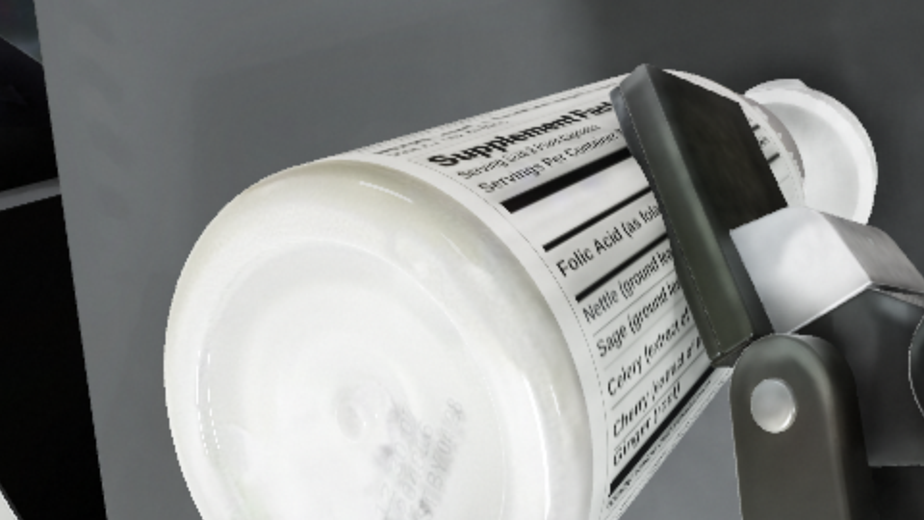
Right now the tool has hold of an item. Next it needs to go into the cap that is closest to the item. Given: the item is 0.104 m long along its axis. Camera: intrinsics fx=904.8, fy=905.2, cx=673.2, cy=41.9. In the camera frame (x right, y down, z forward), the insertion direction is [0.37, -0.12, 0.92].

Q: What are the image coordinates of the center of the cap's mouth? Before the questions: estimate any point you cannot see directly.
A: [780, 180]

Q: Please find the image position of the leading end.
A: [719, 178]

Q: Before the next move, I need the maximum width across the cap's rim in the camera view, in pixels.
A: 161 px

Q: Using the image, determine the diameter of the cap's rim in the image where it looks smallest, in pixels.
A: 145 px

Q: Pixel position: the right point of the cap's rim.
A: [860, 188]

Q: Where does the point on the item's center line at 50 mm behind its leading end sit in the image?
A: [603, 255]

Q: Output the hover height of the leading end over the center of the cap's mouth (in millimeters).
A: 25.7 mm

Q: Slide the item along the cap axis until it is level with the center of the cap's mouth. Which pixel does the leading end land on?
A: [756, 148]

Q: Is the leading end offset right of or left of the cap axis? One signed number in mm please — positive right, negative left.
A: -5.6

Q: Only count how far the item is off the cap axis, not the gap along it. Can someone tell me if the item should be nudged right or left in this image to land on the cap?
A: It should be nudged right.

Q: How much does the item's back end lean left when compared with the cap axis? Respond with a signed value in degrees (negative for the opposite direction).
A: 1

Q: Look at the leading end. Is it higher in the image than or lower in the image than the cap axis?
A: Higher

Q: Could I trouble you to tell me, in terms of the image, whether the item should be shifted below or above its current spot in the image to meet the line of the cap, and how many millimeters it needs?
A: Below, 6.7 mm

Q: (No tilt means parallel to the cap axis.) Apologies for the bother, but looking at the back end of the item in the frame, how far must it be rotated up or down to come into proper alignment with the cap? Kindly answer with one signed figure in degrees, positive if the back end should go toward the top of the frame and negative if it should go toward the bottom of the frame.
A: -2°

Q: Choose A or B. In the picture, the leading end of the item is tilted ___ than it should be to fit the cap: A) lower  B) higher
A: A

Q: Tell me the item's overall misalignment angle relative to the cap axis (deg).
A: 2°
